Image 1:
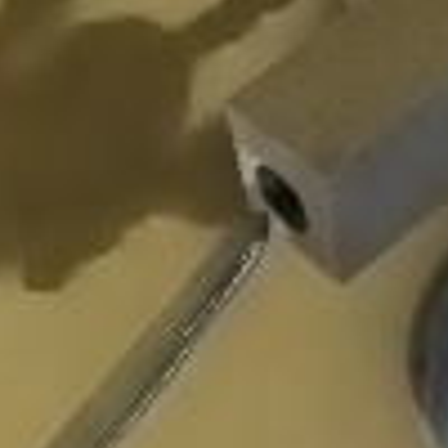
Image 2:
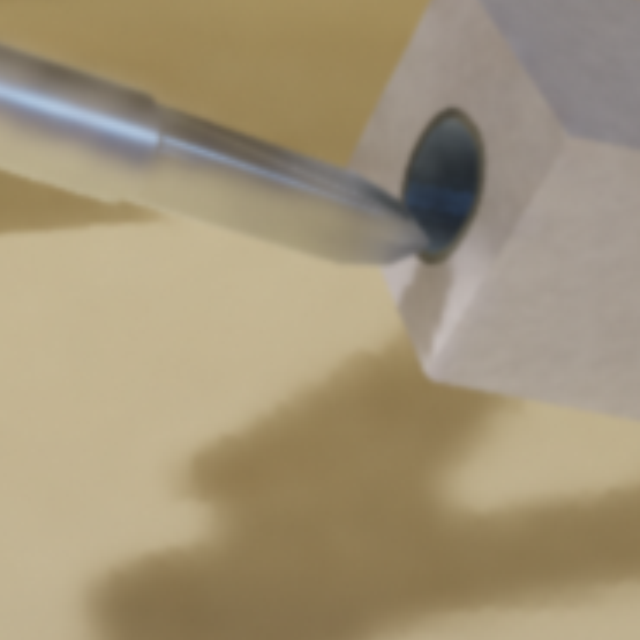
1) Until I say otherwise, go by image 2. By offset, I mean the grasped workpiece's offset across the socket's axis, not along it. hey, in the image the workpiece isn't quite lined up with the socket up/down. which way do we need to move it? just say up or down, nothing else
up
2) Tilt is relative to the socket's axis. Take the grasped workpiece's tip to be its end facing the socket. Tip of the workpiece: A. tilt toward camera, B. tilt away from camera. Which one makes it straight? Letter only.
A
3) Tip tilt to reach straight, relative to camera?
12.4° toward the camera.
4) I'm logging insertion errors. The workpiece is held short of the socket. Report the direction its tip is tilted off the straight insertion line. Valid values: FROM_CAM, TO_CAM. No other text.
FROM_CAM
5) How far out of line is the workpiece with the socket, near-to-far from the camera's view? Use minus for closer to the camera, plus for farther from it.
-1.7 mm
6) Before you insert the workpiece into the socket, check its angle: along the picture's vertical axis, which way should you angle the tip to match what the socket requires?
Up
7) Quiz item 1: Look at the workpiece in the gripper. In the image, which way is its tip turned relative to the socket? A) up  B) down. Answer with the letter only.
B
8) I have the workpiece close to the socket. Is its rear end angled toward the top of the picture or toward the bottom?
Top
